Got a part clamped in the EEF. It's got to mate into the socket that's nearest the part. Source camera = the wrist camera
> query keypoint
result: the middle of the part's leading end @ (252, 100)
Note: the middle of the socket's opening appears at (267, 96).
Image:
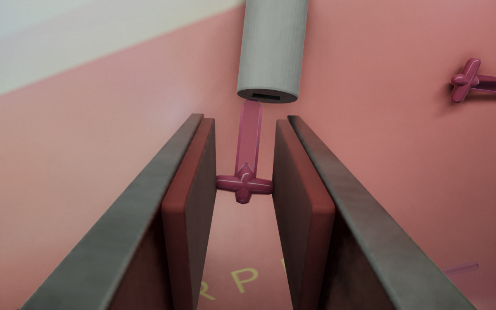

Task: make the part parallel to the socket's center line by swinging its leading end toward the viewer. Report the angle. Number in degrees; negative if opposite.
2

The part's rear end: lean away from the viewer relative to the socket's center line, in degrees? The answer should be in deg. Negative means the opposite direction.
-2

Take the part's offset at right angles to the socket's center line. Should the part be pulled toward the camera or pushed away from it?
pushed

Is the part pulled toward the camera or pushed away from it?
pulled

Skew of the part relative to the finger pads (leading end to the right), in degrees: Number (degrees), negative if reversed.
5

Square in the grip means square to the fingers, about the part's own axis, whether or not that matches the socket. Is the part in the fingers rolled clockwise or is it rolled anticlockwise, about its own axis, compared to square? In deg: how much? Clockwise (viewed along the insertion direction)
clockwise, 1°
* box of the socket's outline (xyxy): [252, 93, 282, 100]
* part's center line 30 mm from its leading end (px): (242, 199)
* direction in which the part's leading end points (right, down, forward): [0.10, -0.99, 0.04]
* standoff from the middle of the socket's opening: 3 mm
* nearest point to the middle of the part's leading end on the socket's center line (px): (266, 106)
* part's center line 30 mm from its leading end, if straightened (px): (242, 199)
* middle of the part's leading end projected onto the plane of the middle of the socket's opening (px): (253, 89)
